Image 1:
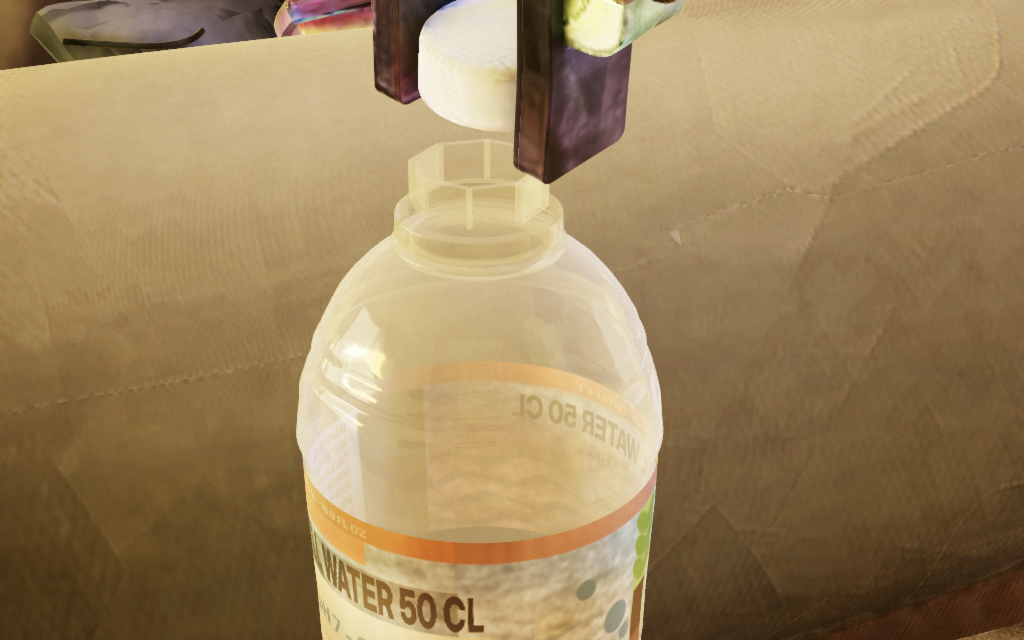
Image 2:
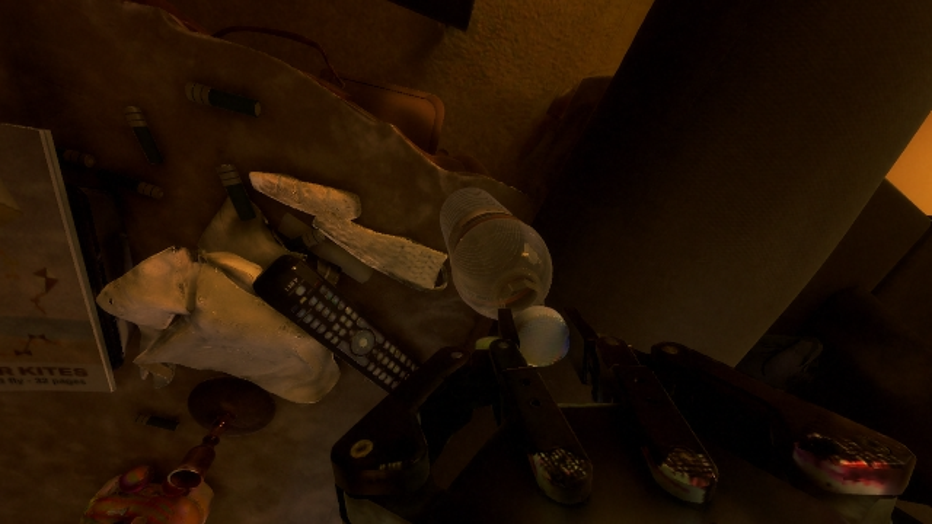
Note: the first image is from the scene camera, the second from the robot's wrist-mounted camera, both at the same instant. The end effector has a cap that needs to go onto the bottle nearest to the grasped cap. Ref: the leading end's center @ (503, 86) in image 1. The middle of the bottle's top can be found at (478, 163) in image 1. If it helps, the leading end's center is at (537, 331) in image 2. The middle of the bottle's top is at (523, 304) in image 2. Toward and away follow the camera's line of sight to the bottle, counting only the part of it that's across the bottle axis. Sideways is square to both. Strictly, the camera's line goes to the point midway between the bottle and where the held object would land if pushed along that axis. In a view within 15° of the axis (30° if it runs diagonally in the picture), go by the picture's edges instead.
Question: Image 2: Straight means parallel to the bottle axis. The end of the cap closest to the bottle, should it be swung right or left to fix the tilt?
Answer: It should be swung left.

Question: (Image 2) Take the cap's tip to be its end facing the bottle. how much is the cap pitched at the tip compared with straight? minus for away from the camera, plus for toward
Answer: -12°

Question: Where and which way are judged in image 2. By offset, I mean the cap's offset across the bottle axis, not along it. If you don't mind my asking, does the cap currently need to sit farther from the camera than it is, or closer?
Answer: closer

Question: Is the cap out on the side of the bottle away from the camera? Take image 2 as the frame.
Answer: Yes
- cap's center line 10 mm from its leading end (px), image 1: (504, 35)
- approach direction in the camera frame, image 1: [0.00, 0.89, 0.45]
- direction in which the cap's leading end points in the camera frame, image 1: [-0.03, 0.78, 0.63]
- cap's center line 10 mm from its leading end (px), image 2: (541, 341)
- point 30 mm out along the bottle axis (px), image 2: (545, 338)
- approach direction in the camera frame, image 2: [-0.15, -0.38, 0.91]
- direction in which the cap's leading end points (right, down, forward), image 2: [0.02, -0.26, 0.97]
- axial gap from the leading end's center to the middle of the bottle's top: 9.6 mm
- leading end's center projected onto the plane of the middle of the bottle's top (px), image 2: (531, 321)
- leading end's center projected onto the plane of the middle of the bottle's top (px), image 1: (503, 139)
